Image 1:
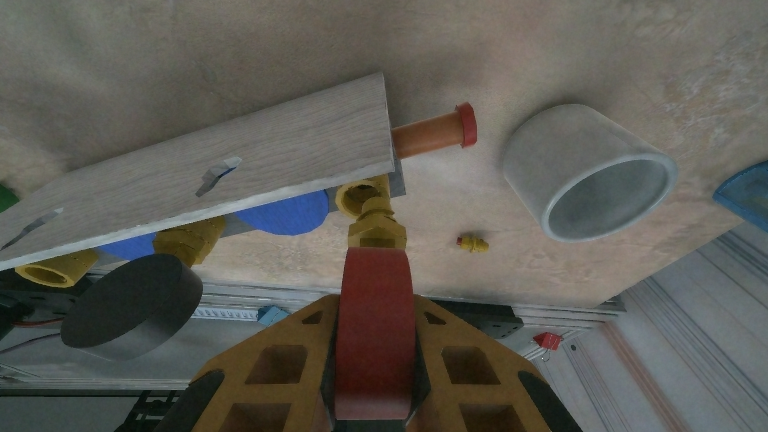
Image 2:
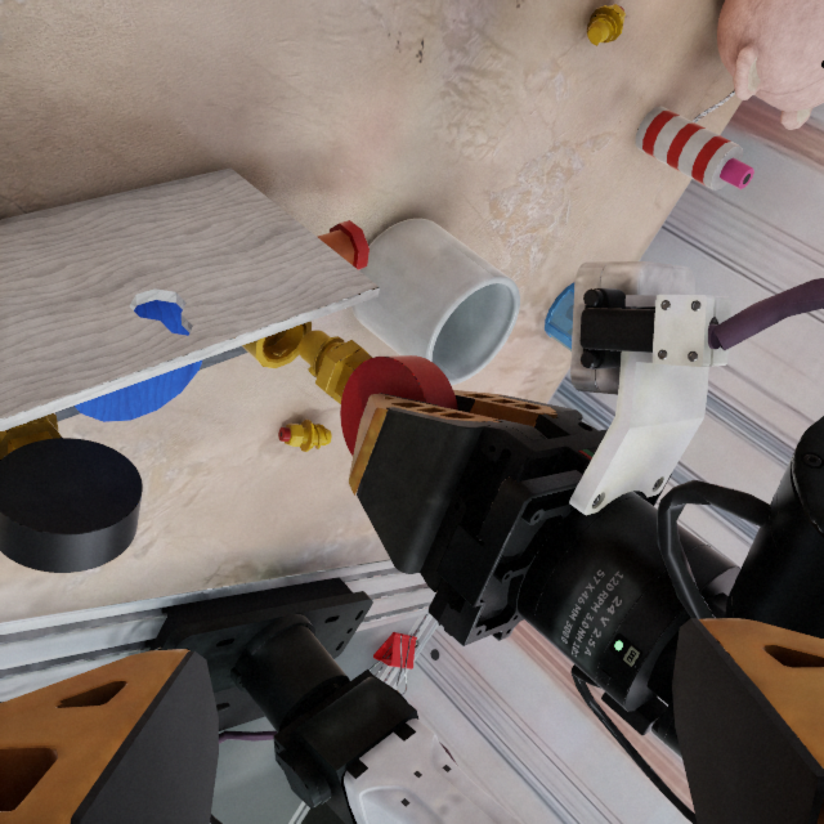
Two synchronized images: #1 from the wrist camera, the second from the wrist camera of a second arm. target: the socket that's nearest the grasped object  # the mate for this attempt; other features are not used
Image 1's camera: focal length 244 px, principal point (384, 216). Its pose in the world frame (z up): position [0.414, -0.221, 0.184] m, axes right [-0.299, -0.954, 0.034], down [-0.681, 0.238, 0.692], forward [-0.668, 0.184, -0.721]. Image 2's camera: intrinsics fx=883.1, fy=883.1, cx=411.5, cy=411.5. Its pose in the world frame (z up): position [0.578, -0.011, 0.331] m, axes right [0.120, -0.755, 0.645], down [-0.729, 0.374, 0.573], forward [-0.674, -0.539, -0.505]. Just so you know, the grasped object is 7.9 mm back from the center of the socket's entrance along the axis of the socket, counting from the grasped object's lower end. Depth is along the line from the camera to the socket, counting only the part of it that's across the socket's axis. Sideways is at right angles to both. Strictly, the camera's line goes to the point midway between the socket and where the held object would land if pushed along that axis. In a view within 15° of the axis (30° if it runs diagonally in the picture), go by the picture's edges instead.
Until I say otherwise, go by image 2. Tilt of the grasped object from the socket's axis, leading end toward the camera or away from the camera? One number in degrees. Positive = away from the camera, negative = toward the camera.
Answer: +3

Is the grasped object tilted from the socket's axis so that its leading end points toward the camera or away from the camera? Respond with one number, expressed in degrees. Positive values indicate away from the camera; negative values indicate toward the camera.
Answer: +3

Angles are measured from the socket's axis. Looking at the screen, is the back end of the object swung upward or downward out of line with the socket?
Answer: upward

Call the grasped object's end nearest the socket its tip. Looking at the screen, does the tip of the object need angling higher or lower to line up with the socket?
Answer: Higher

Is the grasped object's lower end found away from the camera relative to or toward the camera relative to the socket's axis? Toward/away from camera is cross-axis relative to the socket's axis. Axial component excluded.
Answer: Away

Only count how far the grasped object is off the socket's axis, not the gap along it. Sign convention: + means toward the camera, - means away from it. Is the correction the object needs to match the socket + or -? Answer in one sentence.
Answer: The correction is +.
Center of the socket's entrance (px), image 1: (362, 201)
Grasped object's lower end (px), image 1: (376, 207)
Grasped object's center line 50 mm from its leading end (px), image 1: (376, 294)
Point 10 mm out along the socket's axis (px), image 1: (362, 214)
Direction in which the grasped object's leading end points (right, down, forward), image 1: [-0.02, -0.65, 0.76]
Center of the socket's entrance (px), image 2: (284, 340)
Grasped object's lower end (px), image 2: (310, 343)
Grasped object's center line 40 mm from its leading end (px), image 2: (368, 390)
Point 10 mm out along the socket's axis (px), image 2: (298, 352)
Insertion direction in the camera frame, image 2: [-0.65, -0.57, 0.51]
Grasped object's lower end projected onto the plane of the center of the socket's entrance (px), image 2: (300, 333)
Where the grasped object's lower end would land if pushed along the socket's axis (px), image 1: (376, 197)
